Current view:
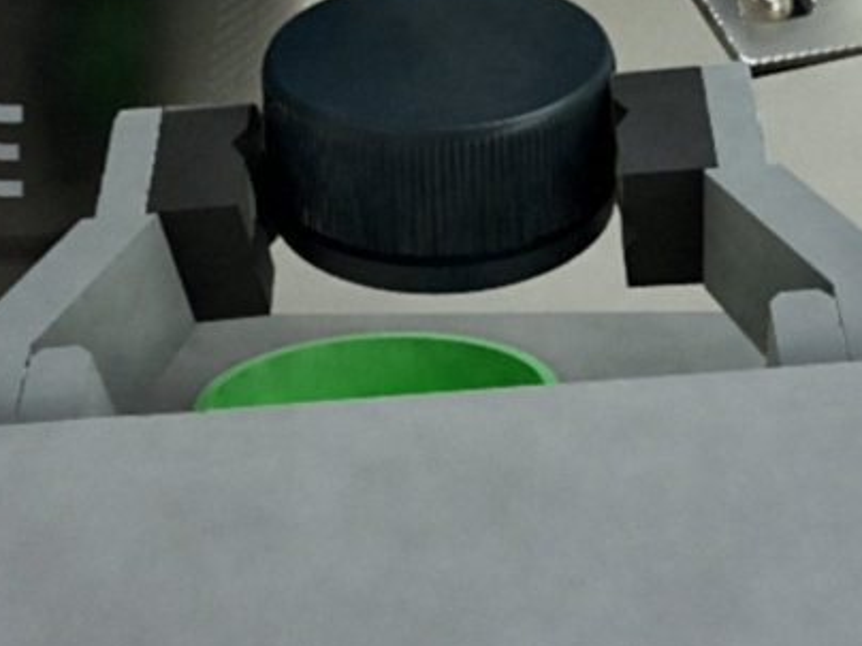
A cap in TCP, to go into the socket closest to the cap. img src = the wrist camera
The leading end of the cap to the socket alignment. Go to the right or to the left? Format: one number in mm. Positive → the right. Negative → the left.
-9.1

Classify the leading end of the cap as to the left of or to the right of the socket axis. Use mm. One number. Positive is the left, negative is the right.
-9.1

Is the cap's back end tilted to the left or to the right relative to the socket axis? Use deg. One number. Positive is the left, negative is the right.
0.3

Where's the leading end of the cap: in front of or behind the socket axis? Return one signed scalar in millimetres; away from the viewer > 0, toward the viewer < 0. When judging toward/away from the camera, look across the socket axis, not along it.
-16.3

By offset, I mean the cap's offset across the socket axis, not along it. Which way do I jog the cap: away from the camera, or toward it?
away

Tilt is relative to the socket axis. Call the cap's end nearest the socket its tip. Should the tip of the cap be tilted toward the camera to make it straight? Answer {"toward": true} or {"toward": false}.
{"toward": true}

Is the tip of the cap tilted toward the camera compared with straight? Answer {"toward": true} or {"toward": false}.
{"toward": false}

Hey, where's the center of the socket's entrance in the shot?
(377, 394)

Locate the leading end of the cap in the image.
(443, 194)

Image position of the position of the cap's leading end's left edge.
(271, 204)

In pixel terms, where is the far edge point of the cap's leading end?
(436, 111)

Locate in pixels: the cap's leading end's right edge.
(614, 185)

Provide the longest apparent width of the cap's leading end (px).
345 px

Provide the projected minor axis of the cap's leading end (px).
183 px

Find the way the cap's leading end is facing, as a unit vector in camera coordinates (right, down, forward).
[0.02, 0.86, 0.50]

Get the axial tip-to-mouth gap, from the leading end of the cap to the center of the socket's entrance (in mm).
30.0 mm

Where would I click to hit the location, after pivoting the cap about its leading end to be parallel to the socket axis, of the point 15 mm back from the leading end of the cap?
(438, 64)

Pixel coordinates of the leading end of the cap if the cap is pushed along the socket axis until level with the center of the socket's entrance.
(454, 441)

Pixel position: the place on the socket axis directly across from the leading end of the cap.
(365, 165)

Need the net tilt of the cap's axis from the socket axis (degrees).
17.4 degrees
